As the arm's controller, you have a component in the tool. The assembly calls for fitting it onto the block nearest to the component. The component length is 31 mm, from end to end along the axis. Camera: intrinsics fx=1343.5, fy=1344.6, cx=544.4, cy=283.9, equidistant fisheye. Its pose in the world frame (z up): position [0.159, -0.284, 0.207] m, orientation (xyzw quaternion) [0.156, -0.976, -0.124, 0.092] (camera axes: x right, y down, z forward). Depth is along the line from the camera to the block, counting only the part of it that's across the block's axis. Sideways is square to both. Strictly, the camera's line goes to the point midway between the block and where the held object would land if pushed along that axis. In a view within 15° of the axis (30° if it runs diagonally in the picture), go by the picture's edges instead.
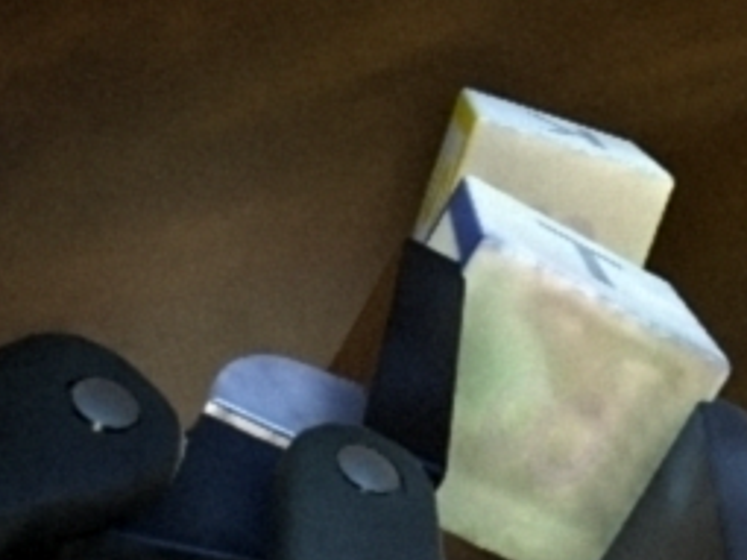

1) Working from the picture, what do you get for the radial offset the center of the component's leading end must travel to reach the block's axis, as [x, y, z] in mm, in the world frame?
[-5.4, -7.3, 0.0]
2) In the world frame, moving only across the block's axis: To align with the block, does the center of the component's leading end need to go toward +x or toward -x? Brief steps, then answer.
Move to the right ≈ 8.9 mm, along [-0.73, -0.69, 0.00]
Move further from the camera ≈ -1.6 mm, along [-0.69, 0.73, 0.00]
x: 8.9 × -0.73 + -1.6 × -0.69 = -5.4 mm
So: -x
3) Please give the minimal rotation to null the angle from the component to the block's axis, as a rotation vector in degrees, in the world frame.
[0, -1, 0]
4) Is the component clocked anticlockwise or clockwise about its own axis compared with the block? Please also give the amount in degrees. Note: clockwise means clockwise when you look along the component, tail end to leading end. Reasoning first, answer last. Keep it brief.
Across its leading end, its midline runs from (449, 431) to (569, 228)
Matched to the block, that would run from (470, 439) to (548, 218)
So it's rolled about 11° clockwise
So: clockwise, 11°
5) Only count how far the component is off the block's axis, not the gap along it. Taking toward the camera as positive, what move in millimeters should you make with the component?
1.6 mm
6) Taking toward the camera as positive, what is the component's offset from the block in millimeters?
-1.6 mm
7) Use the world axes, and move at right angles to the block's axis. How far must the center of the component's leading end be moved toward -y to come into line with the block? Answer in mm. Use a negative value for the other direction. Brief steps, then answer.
Move to the right ≈ 8.9 mm, along [-0.73, -0.69, 0.00]
Move further from the camera ≈ -1.6 mm, along [-0.69, 0.73, 0.00]
y: 8.9 × -0.69 + -1.6 × 0.73 = -7.3 mm
So: 7.3
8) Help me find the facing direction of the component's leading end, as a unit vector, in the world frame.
[-0.01, 0.00, -1.00]
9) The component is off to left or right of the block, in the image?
Left
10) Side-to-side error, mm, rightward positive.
-8.9 mm
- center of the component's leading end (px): (508, 331)
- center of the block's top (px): (543, 245)
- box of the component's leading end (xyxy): [343, 169, 672, 481]
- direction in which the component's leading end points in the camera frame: [-0.13, -0.27, 0.95]
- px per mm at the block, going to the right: 7.2
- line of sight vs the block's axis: 16°
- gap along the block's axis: 21.9 mm
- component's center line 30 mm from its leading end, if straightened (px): (542, 421)
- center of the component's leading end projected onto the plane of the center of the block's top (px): (490, 283)
